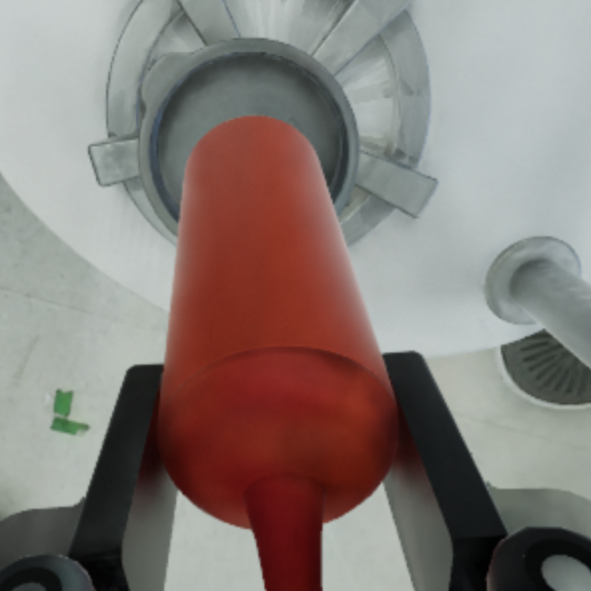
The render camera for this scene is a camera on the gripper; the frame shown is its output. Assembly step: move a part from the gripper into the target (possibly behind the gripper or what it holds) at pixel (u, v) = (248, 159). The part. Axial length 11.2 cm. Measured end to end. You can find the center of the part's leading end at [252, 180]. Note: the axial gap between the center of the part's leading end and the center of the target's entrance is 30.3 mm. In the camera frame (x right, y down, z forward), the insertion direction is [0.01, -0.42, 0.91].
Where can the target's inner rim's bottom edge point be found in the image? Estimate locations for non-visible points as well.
[247, 253]
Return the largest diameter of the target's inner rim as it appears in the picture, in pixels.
201 px
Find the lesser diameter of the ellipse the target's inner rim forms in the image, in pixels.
196 px
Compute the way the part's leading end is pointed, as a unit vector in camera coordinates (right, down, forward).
[-0.02, -0.62, 0.78]
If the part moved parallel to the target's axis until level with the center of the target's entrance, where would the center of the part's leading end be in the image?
[249, 158]
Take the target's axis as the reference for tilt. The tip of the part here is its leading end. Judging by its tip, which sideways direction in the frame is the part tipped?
Left
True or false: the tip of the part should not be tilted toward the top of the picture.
True
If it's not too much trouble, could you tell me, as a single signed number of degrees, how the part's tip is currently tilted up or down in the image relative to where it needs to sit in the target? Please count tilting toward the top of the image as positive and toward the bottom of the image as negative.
+14°
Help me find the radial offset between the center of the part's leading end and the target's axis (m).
0.0004 m
